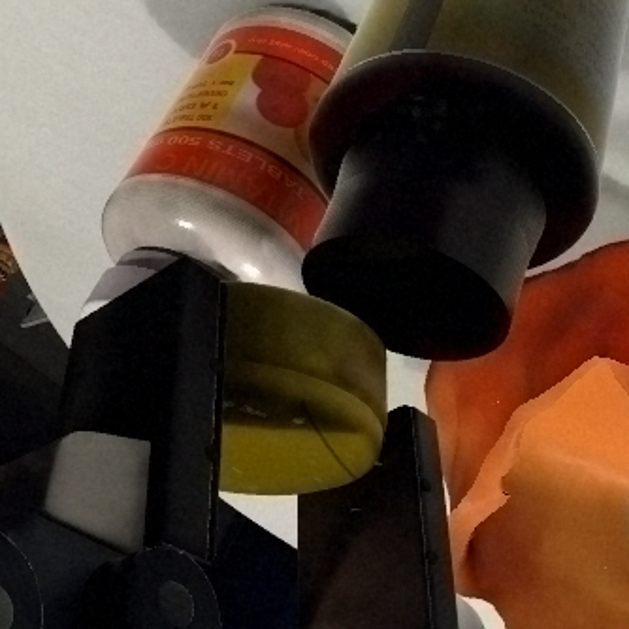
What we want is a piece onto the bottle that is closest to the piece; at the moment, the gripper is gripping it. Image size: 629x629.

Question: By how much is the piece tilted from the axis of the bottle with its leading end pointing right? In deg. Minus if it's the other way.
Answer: -16

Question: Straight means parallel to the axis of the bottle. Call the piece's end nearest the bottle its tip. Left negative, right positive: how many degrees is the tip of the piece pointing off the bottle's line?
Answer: -16°

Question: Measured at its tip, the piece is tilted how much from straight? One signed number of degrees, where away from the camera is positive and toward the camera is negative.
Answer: +3°

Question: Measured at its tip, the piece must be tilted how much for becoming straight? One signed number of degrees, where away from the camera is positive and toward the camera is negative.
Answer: -3°

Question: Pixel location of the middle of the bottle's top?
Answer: (403, 303)

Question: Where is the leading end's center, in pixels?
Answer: (245, 354)

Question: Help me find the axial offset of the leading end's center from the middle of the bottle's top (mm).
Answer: 16.9 mm

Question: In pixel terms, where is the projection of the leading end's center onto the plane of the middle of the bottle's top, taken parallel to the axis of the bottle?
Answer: (290, 262)

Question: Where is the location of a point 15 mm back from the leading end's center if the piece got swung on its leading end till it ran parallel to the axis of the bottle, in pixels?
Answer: (200, 443)
